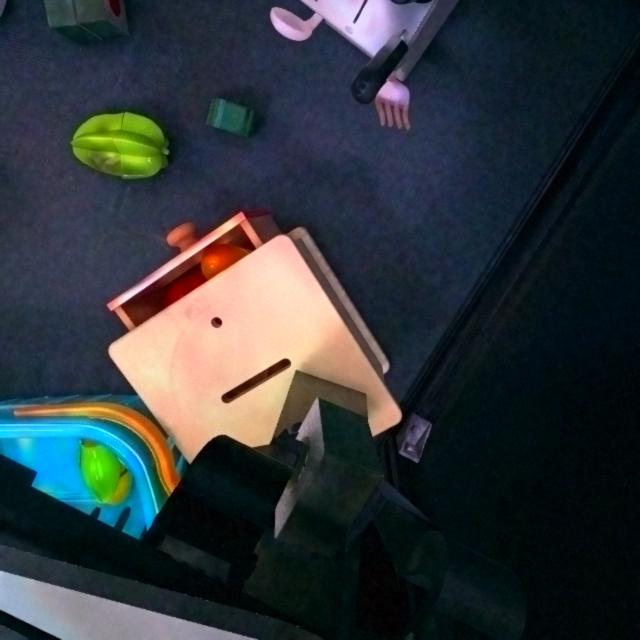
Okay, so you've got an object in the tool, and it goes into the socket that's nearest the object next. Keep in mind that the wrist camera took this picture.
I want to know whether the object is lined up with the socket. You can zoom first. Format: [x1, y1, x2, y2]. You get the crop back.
[190, 390, 440, 640]
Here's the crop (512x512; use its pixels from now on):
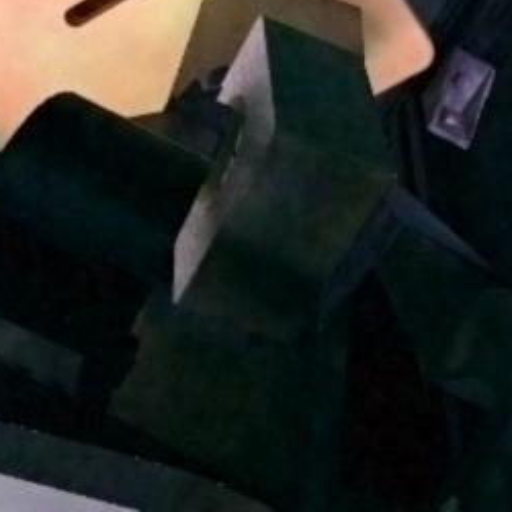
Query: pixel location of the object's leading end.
(228, 249)
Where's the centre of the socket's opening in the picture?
(220, 265)
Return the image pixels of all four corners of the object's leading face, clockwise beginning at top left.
(177, 164), (273, 200), (289, 349), (172, 310)
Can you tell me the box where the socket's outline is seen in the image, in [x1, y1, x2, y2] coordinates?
[139, 185, 285, 363]
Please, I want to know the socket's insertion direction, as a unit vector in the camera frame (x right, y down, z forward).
[-0.32, 0.91, 0.25]
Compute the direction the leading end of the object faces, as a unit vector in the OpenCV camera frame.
[-0.45, 0.85, 0.28]
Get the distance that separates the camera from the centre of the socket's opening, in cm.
19.9 cm
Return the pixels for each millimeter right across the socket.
5.5
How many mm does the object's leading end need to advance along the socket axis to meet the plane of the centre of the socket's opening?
5 mm
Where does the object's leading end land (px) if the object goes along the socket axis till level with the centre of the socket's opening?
(219, 273)
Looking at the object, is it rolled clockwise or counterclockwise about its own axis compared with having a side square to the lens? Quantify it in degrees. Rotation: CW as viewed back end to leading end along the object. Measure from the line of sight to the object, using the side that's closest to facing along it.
22° counterclockwise
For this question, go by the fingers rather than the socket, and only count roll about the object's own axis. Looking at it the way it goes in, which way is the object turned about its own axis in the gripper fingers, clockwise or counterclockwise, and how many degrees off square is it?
10° counterclockwise
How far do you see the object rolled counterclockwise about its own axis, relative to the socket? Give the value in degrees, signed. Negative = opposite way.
9
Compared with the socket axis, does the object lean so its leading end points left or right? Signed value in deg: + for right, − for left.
-8
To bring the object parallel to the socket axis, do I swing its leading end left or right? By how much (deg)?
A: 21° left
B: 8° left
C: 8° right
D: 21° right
C
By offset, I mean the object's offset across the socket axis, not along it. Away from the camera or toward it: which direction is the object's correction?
Away from the camera.
